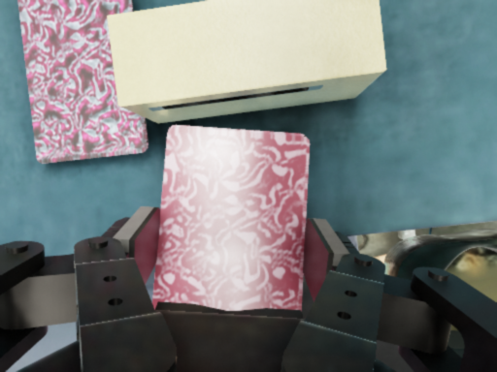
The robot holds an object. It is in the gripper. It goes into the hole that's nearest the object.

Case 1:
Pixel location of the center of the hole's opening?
[234, 98]
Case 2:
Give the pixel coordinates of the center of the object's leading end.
[238, 128]
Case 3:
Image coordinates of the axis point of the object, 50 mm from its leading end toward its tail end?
[230, 251]
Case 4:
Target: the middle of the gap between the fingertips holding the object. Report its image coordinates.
[232, 238]
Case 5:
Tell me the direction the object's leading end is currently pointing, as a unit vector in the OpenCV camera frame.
[0.06, -0.99, 0.10]
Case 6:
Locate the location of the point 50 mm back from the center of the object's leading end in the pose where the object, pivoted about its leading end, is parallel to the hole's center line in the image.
[253, 248]
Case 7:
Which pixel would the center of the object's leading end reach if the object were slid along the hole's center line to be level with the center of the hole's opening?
[235, 97]
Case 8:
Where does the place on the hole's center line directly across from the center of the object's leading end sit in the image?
[238, 129]
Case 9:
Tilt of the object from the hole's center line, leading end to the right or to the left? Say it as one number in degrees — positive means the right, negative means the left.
10.5
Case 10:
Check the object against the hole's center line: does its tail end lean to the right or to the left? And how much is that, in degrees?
Left, 10.5°
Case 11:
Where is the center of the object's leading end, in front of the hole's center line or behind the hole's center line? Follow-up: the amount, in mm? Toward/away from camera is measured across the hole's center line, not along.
In front, 2.2 mm
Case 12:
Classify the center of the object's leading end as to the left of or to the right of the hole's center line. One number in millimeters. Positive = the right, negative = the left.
0.2
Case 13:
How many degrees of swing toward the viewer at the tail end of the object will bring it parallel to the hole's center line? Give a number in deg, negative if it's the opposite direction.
-6.9
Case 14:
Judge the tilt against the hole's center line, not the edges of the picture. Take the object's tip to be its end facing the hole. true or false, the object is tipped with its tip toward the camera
false
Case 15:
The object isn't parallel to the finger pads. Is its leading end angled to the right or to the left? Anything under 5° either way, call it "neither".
neither
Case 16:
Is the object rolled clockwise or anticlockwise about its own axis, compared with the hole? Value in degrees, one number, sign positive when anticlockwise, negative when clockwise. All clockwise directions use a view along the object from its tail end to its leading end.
-5.9
